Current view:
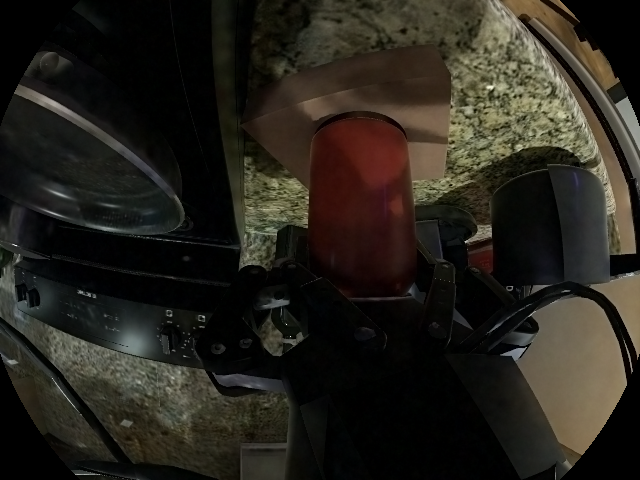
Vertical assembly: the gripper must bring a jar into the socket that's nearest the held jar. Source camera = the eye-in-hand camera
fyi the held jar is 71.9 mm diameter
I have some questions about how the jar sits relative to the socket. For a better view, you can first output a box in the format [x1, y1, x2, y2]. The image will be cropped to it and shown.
[200, 40, 520, 360]
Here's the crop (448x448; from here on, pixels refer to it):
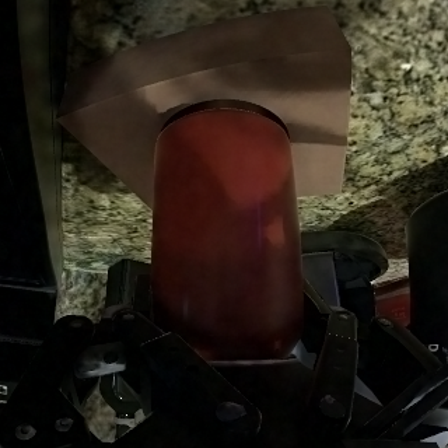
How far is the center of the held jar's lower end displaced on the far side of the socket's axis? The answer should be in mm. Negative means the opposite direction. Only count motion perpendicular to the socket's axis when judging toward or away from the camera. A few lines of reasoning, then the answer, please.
Leading end at [222, 144], socket at [224, 145]
Gap along the axis ≈ 6.1 mm
Pushed straight in, it lands at [222, 136]
Its miss has a component of 9.4 px toward the camera
Scale that way ≈ 1.1 px/mm
Offset = 9.4 / 1.1 = 8.5 mm
=> -8.5
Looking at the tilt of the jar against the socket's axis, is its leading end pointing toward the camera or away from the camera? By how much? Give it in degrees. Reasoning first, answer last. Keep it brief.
If it were straight, the jar would be seen about 52° from end-on
It's seen about 59° from end-on
Its tail end leans 59 - 52 = 7° away from the camera, so its leading end points toward the camera
=> Toward, 7 degrees
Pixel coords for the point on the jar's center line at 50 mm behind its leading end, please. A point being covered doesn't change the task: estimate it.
[226, 233]
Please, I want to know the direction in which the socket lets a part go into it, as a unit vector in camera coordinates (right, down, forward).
[0.04, -0.97, 0.25]
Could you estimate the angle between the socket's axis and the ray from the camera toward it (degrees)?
52 degrees
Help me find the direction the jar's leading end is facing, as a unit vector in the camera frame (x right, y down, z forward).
[0.02, -0.99, 0.14]
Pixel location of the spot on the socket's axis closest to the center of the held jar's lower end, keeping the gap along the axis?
[224, 154]
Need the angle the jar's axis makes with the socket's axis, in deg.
7 degrees
